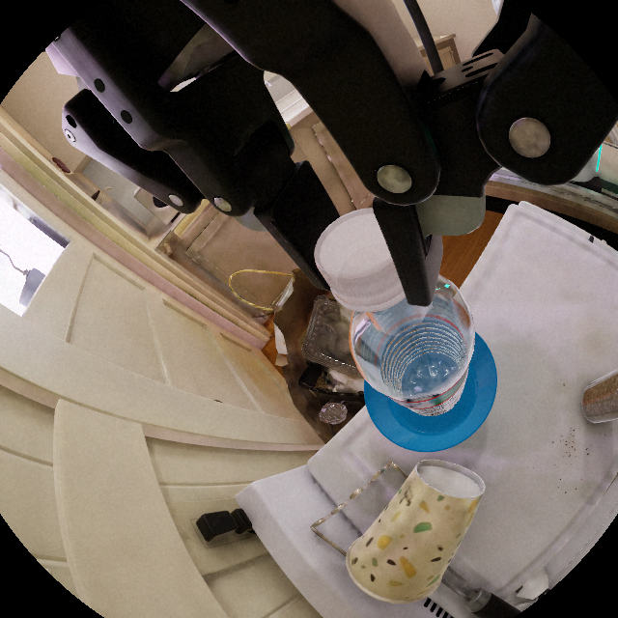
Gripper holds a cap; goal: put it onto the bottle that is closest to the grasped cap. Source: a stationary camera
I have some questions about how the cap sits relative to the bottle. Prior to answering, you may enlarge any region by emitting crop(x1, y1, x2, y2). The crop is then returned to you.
crop(320, 200, 460, 340)
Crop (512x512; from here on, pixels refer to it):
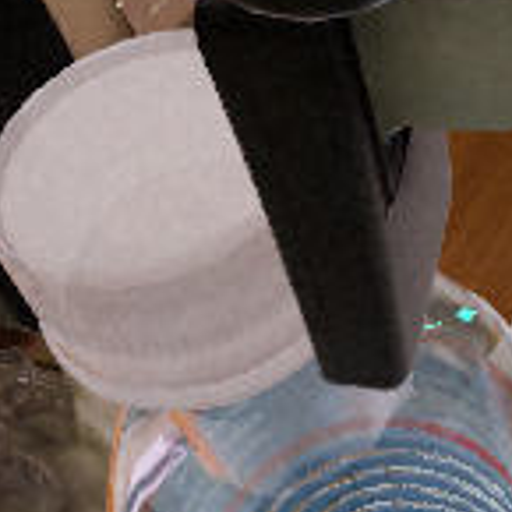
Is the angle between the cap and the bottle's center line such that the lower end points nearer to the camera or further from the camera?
nearer
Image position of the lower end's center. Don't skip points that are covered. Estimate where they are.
[196, 263]
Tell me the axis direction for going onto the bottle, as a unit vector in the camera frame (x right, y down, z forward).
[0.49, 0.44, 0.76]
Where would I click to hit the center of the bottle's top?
[252, 297]
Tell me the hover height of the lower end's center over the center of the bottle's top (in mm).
7
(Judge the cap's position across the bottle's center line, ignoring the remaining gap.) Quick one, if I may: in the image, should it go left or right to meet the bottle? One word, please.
right
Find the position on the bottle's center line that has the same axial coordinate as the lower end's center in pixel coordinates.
[232, 252]
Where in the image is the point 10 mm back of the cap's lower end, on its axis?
[160, 183]
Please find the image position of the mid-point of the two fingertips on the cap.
[218, 255]
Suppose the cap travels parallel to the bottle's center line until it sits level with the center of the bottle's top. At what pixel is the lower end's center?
[219, 307]
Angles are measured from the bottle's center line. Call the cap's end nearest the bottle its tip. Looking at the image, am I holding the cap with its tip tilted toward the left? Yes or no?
Yes
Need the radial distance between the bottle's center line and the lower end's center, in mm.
3
